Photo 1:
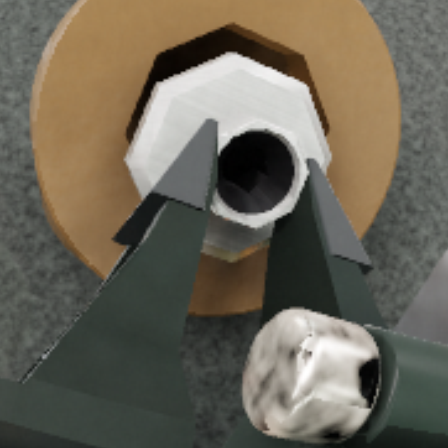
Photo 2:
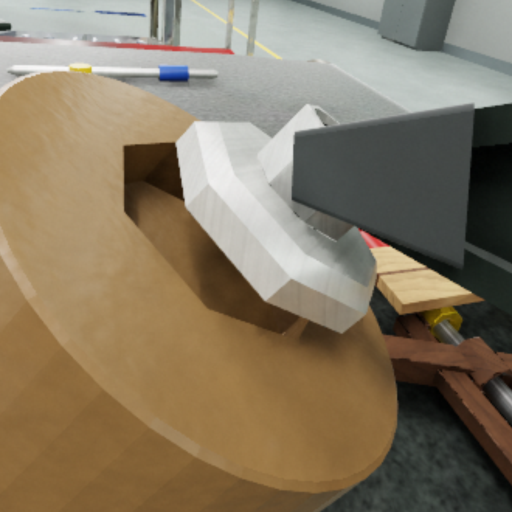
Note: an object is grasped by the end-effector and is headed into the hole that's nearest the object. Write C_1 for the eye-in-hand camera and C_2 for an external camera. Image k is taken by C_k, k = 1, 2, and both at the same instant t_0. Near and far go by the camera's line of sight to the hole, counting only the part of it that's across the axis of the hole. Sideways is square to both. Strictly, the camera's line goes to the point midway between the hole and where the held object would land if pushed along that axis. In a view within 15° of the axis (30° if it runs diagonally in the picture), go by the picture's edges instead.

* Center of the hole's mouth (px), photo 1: [232, 131]
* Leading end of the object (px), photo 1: [227, 156]
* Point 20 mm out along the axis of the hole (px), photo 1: [258, 140]
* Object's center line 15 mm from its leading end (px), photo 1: [245, 168]
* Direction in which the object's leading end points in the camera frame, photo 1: [-0.22, -0.07, 0.97]
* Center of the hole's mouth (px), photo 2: [227, 226]
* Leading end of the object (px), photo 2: [270, 223]
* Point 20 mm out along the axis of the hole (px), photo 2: [290, 160]
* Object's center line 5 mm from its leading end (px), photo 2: [286, 207]
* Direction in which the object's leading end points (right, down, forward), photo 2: [-0.67, 0.68, 0.28]
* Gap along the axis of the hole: 8 mm
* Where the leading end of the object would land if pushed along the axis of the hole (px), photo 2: [244, 249]
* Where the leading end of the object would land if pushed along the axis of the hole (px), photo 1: [217, 151]

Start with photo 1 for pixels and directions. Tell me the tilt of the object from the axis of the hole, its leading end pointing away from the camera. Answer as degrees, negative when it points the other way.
+0.4

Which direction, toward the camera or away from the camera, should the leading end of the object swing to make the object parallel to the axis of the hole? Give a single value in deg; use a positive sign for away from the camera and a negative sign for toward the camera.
-0.4

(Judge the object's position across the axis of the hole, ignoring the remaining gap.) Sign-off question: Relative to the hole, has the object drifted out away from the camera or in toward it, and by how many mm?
In toward the camera, 1 mm

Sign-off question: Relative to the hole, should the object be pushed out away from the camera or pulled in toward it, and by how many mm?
Out away from the camera, 1 mm

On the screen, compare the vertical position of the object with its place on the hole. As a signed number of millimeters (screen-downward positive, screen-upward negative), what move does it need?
-6 mm

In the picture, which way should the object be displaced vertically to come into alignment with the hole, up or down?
Up

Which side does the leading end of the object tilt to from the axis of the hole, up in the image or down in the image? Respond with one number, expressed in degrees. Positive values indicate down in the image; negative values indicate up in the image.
-1.8

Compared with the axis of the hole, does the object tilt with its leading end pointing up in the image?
Yes

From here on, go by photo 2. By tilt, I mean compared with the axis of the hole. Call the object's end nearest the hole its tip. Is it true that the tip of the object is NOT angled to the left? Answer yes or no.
no
